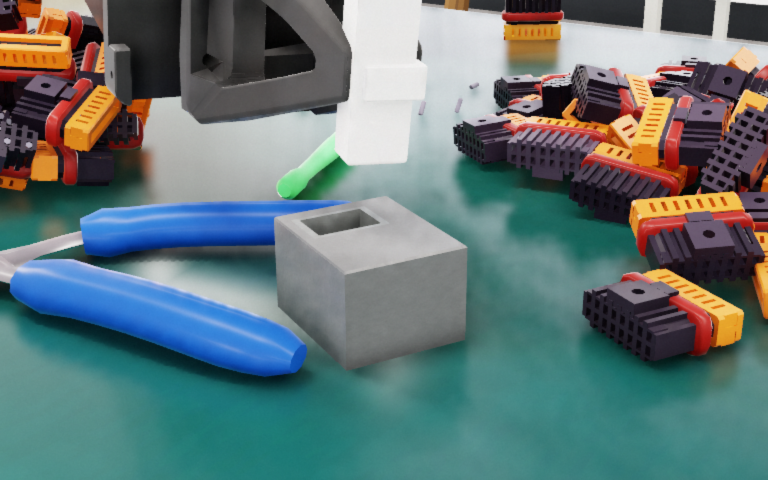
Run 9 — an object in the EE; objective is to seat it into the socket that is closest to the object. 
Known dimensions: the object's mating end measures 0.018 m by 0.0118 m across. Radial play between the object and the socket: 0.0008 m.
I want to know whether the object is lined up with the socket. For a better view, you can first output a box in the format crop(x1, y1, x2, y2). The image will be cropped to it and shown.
crop(160, 0, 470, 310)
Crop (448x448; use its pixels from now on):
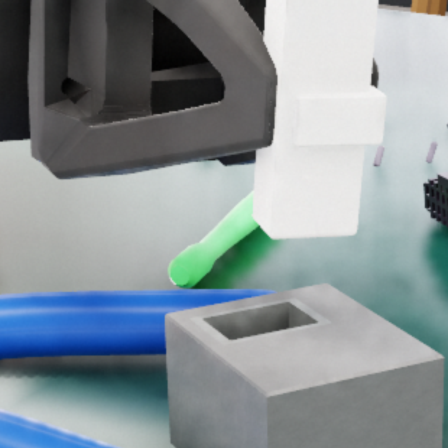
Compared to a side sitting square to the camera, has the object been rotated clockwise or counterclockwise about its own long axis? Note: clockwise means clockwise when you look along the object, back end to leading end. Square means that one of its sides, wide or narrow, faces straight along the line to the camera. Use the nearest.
Counterclockwise
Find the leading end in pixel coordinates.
(303, 228)
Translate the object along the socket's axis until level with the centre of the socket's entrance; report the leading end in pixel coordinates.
(304, 314)
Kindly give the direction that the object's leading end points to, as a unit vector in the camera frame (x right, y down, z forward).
[-0.08, 0.92, 0.40]
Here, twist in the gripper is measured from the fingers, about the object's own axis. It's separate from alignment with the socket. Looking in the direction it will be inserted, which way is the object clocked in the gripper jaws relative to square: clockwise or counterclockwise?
Clockwise
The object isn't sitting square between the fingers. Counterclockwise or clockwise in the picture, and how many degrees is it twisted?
Clockwise, 7.6°
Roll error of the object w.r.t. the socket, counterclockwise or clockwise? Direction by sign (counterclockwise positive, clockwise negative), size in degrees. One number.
-8.7
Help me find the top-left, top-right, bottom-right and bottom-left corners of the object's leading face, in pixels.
(251, 220), (336, 216), (357, 236), (269, 240)
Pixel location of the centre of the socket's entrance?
(260, 320)
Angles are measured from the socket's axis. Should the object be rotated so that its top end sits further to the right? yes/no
no
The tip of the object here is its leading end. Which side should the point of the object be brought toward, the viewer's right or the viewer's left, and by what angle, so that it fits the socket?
The viewer's right, 4.8°
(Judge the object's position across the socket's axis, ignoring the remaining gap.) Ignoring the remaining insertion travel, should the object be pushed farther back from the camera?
No.
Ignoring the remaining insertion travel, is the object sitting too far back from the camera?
Yes.
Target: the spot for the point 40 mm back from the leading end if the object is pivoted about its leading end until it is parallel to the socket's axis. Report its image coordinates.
(301, 25)
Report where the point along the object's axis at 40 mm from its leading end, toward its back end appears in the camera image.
(319, 27)
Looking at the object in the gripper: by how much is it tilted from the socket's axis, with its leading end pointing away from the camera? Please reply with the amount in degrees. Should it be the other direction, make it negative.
1.3
